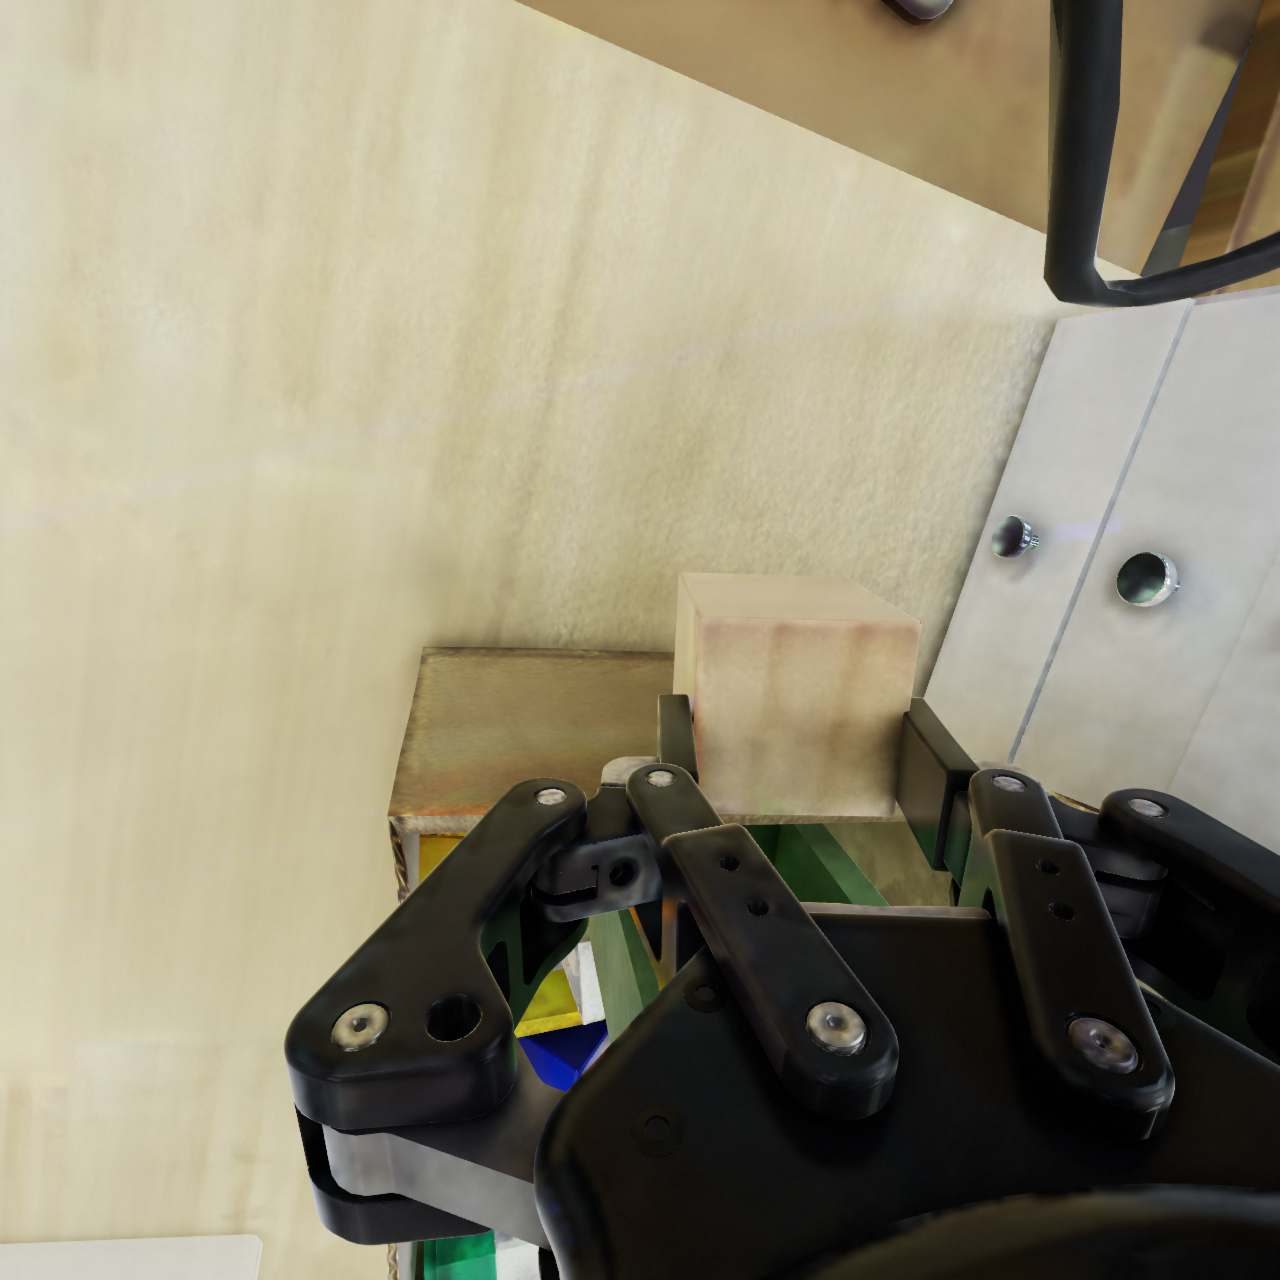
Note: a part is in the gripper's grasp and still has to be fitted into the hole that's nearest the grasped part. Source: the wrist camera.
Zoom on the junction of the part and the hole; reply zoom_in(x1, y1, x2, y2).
zoom_in(610, 420, 1140, 950)
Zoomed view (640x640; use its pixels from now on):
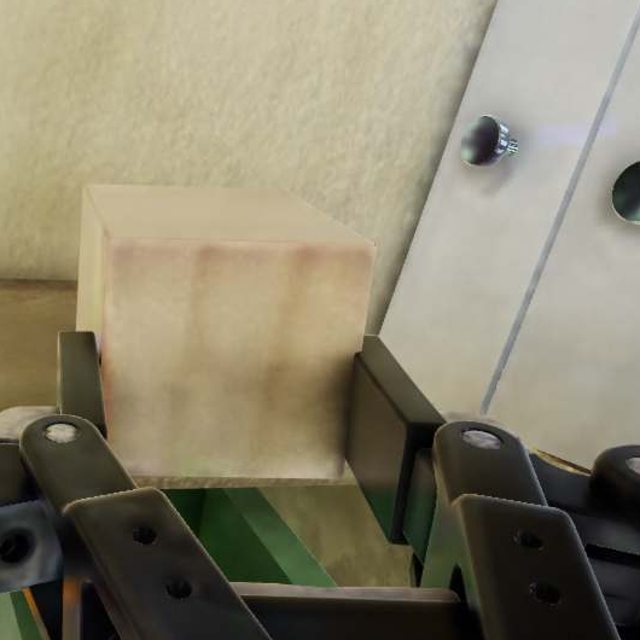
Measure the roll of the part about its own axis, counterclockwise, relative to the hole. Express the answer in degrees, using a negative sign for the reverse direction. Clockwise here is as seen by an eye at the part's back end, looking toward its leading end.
-10
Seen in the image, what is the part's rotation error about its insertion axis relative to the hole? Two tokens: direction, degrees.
clockwise 10
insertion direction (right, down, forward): [-0.09, 0.95, 0.29]
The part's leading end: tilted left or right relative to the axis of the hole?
right
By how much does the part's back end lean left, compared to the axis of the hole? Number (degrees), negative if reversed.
3
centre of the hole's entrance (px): (152, 535)
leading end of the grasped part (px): (191, 418)
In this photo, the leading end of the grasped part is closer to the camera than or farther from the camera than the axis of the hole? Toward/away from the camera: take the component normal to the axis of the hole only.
farther
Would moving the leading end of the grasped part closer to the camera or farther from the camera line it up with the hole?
closer
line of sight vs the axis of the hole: 57 degrees
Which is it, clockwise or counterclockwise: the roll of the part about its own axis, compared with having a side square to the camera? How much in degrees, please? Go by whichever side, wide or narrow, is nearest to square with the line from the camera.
14 degrees counterclockwise
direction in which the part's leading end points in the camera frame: [-0.03, 0.96, 0.27]
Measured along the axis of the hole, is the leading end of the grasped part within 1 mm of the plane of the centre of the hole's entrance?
no
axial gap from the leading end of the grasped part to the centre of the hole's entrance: 28 mm
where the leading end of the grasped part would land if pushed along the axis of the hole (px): (174, 528)
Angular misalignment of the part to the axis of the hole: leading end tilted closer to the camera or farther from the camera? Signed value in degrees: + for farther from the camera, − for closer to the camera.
0
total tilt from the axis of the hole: 3 degrees
